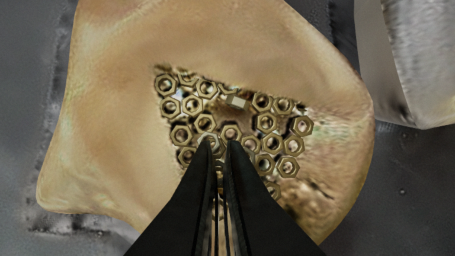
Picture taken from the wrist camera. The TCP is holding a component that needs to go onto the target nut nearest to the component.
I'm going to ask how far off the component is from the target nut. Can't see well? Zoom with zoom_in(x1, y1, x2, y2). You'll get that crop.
zoom_in(180, 130, 280, 230)
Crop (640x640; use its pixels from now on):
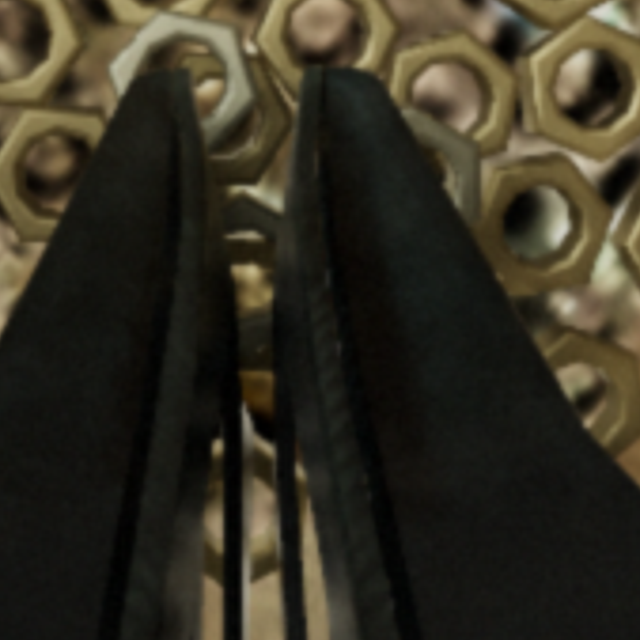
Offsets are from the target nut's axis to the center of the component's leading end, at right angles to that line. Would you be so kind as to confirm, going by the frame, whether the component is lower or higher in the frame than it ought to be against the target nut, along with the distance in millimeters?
Higher, 2.6 mm
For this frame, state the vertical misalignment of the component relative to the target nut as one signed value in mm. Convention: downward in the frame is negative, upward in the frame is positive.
+2.6 mm
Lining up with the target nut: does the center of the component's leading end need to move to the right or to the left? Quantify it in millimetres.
right, 0.1 mm
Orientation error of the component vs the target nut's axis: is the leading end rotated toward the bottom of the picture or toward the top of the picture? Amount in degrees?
0 degrees
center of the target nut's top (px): [246, 305]
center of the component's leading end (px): [245, 266]
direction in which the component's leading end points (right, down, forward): [-0.03, 0.03, 1.00]
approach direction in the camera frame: [-0.09, 0.02, 1.00]
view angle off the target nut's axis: 9 degrees
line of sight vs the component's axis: 7 degrees
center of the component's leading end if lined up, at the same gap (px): [247, 310]
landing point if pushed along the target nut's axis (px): [243, 262]
